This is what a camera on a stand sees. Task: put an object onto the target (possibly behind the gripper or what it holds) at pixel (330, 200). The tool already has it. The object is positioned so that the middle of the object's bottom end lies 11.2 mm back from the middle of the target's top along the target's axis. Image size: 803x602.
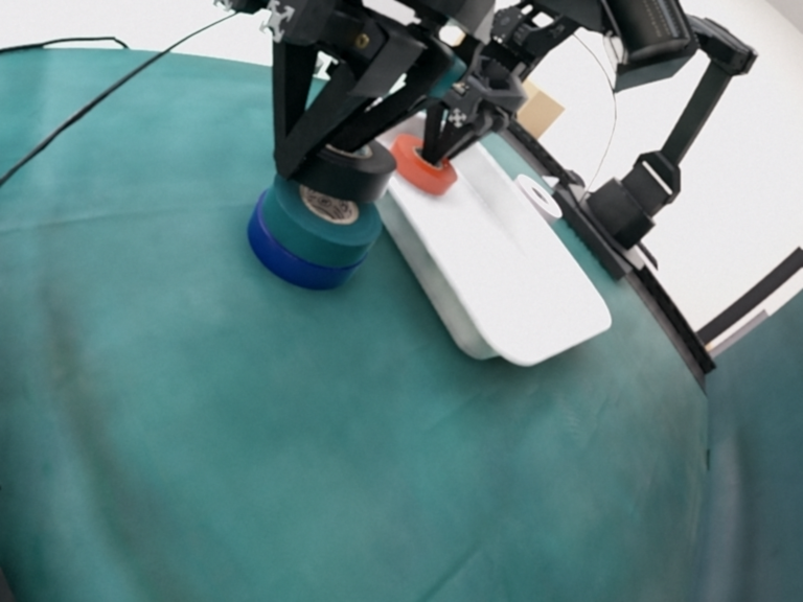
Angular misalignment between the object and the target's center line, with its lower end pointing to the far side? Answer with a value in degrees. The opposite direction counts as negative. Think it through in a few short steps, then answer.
Lower end at [329, 169]
10 mm back along its center line: [335, 154]
If it were straight, that would be at [337, 156]
The difference has a component of 0.6 px to the far side
At about 0.77 px/mm, that's 0.6 / 0.77 = 0.8 mm
Its tail end leans asin(0.8 / 10) = 5° that way, so its lower end points to the near side
Final answer: -5
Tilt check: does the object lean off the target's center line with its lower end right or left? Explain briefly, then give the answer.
Lower end at [329, 169]
10 mm back along its center line: [335, 154]
If it were straight, that would be at [337, 156]
The difference has a component of 2.2 px left
At about 1.73 px/mm, that's 2.2 / 1.73 = 1.3 mm
Its tail end leans asin(1.3 / 10) = 7° that way, so its lower end points right
Final answer: Right
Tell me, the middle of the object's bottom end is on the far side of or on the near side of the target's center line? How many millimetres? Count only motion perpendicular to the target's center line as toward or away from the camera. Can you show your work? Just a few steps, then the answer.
Lower end at [329, 169], target at [330, 200]
Gap along the axis ≈ 11.2 mm
Pushed straight on, it lands at [321, 183]
Its miss has a component of 9.9 px to the far side
Scale that way ≈ 0.88 px/mm
Offset = 9.9 / 0.88 = 11.2 mm
Final answer: Far side, 11.2 mm
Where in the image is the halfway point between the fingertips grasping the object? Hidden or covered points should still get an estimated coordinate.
[304, 169]
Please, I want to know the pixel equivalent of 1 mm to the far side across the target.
0.9
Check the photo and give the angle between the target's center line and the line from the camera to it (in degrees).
58°
